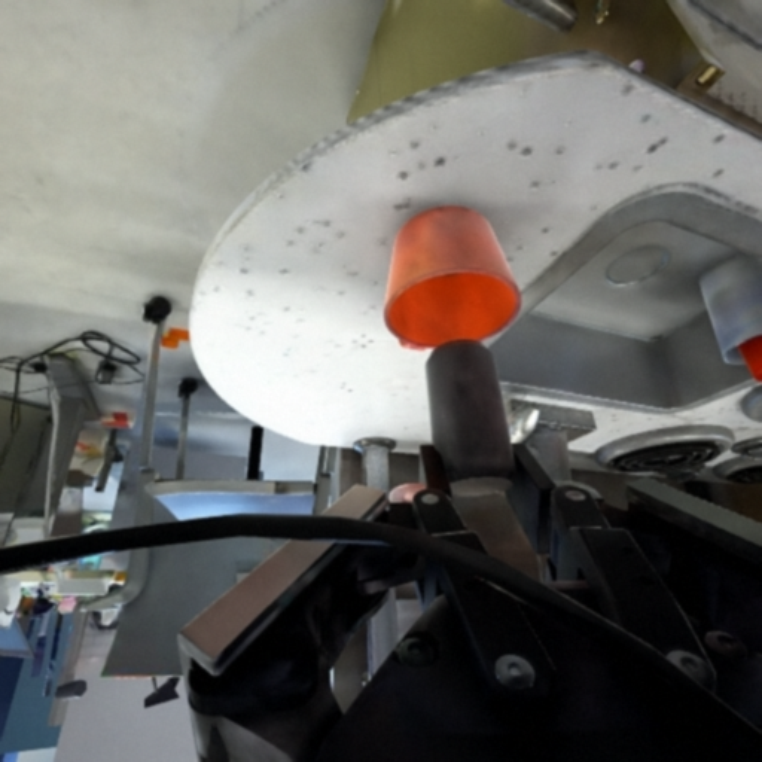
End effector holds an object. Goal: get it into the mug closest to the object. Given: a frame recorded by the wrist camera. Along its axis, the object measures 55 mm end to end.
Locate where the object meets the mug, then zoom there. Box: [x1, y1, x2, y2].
[250, 240, 560, 550]
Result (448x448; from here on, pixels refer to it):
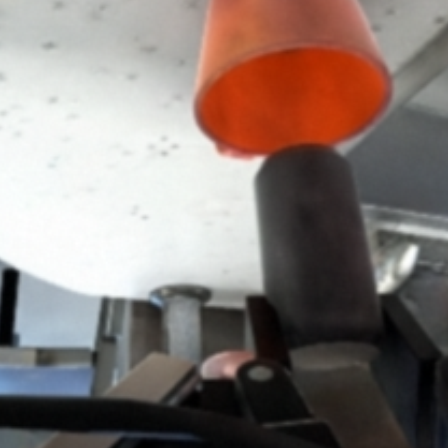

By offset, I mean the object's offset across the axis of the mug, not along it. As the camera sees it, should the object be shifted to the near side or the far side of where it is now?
the near side

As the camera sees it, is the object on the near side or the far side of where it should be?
the far side

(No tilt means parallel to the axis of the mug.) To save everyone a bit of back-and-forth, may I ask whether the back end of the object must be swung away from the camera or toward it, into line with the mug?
Away

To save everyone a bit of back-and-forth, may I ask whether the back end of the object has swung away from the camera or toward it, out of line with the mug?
Toward

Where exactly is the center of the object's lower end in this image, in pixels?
(301, 167)

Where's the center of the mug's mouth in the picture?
(291, 108)

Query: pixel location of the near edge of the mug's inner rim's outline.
(284, 50)

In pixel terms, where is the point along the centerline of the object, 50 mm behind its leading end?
(326, 338)

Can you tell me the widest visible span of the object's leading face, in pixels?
89 px

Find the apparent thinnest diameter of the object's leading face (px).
47 px

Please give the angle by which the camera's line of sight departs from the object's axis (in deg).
57.8 degrees

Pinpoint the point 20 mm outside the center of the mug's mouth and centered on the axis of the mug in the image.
(298, 167)

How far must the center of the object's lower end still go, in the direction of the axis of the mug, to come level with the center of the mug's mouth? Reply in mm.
18.1 mm

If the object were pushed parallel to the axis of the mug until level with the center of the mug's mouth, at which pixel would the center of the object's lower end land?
(294, 114)

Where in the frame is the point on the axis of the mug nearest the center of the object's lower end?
(298, 161)
